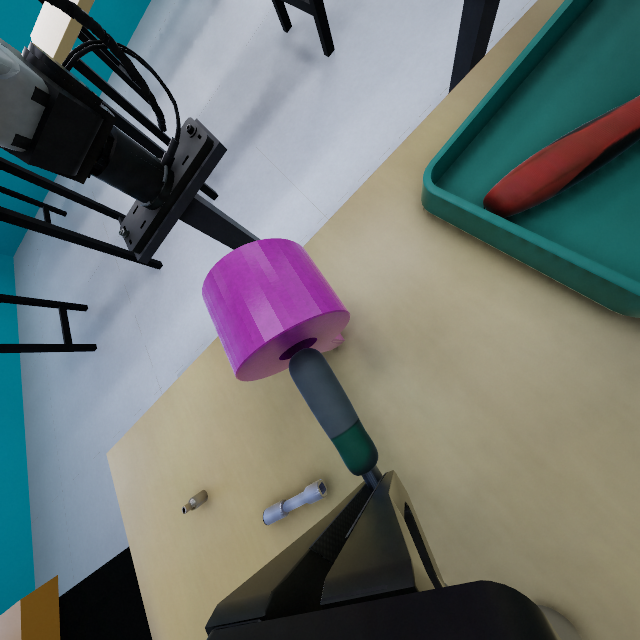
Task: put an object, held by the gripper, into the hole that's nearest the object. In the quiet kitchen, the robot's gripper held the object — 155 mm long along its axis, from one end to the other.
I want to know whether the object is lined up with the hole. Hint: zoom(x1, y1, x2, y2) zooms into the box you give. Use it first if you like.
zoom(240, 320, 420, 500)
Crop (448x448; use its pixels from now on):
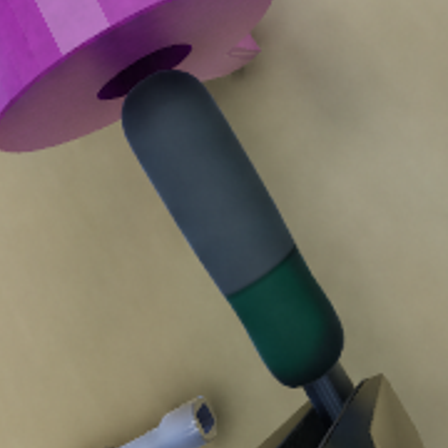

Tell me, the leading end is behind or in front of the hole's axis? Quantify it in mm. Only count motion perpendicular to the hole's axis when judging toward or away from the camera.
Hard to tell from this view: probably between 4.0 mm in front and 7.0 mm behind. I'd look again from closer, or from another side.

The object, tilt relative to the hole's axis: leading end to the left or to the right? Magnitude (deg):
1° left

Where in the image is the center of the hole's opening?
(146, 72)

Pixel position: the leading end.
(148, 79)

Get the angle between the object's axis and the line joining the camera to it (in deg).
77

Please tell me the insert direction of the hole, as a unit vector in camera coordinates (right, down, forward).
[-0.51, -0.80, 0.32]

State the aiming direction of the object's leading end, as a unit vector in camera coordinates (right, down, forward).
[-0.52, -0.80, 0.30]

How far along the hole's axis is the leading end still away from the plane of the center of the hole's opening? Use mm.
1.2 mm

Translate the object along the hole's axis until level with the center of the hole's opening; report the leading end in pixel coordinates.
(145, 74)

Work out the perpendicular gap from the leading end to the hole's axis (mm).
1.7
